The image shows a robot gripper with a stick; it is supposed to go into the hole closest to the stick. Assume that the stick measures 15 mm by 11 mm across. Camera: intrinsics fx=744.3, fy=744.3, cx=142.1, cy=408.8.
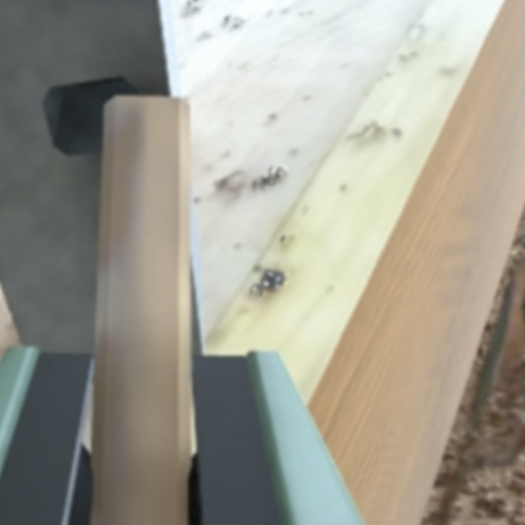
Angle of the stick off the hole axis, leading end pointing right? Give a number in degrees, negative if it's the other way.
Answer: -2

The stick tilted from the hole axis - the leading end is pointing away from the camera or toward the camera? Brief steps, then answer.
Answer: If it were straight, the stick would be seen about 26° from end-on
It's seen about 51° from end-on
Its rear end leans 51 - 26 = 25° away from the camera, so its leading end points toward the camera
=> toward

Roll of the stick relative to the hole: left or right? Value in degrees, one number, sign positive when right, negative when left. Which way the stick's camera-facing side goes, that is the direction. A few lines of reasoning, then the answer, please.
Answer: Across its leading end, its midline runs from (105, 117) to (189, 118)
Matched to the hole, that would run from (106, 121) to (189, 114)
So it's rolled about 9° right
=> 9

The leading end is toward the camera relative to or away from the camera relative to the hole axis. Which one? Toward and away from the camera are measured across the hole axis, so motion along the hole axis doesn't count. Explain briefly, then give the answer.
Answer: Leading end at (147, 117), hole at (93, 118)
Gap along the axis ≈ 3.3 mm
Pushed straight in, it lands at (147, 109)
Its miss has a component of 14.3 px toward the camera
Scale that way ≈ 5.27 px/mm
Offset = 14.3 / 5.27 = 2.7 mm
=> toward
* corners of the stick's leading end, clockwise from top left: (103, 95), (191, 96), (187, 138), (106, 137)
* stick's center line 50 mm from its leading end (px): (142, 380)
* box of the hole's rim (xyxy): [38, 74, 146, 157]
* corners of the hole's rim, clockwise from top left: (38, 88), (134, 74), (146, 145), (55, 157)
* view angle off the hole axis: 27°
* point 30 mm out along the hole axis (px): (81, 209)
